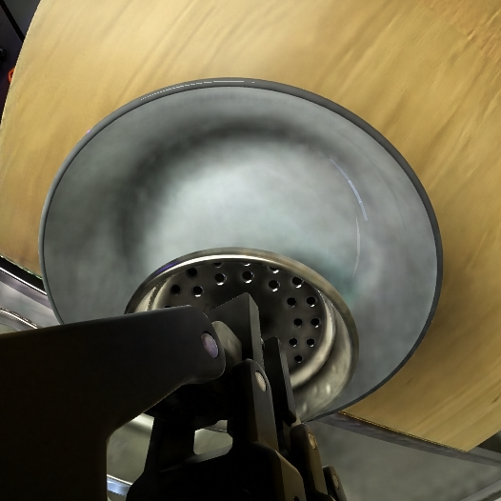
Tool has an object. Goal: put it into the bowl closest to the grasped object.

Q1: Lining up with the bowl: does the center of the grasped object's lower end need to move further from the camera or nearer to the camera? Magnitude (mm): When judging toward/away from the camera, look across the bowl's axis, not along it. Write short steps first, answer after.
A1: Leading end at [241, 325], bowl at [230, 318]
Gap along the axis ≈ 5.1 mm
Pushed straight in, it lands at [242, 317]
Its miss has a component of 3.0 px nearer to the camera
Scale that way ≈ 1.88 px/mm
Offset = 3.0 / 1.88 = 1.6 mm
Final answer: further, 1.6 mm
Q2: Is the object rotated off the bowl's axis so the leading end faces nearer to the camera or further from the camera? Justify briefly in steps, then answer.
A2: If it were straight, the object would be seen about 42° from end-on
It's seen about 37° from end-on
Its back end leans 42 - 37 = 5° nearer to the camera, so its leading end points further from the camera
Final answer: further
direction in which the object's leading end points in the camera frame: [0.04, -0.53, 0.85]
